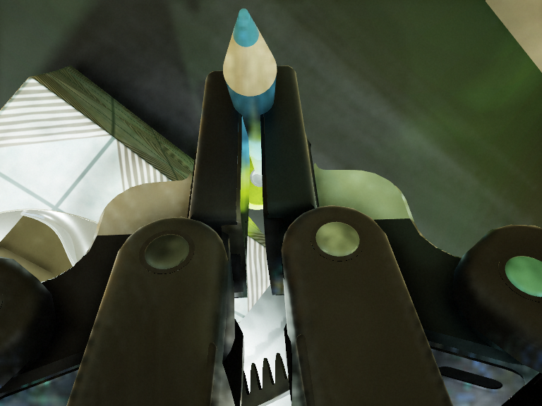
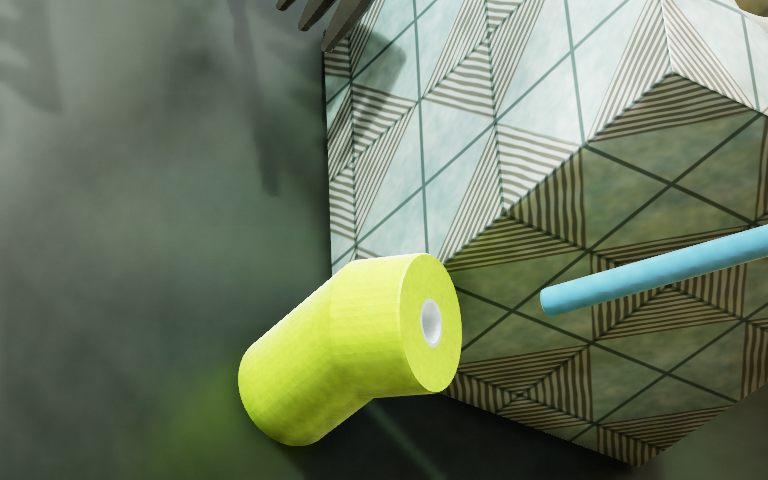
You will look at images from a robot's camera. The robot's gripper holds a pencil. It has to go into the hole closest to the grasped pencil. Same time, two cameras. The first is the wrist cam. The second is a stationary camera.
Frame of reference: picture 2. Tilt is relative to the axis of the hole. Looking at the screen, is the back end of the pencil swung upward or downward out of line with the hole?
upward
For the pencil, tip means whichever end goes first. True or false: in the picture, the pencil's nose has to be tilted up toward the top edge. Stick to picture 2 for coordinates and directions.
True
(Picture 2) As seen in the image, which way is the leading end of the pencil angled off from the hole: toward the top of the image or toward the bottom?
bottom
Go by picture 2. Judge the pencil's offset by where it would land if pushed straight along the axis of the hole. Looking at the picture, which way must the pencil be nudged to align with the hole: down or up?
Down
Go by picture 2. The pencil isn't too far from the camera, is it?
Yes, it is.
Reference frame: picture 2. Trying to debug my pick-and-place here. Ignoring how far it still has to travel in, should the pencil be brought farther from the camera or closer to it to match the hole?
Closer
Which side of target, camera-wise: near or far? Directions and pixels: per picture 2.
Far.
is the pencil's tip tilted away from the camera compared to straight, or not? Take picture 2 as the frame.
no
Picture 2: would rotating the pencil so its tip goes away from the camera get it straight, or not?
yes
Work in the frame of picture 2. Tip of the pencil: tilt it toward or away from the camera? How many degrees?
Away, 6°
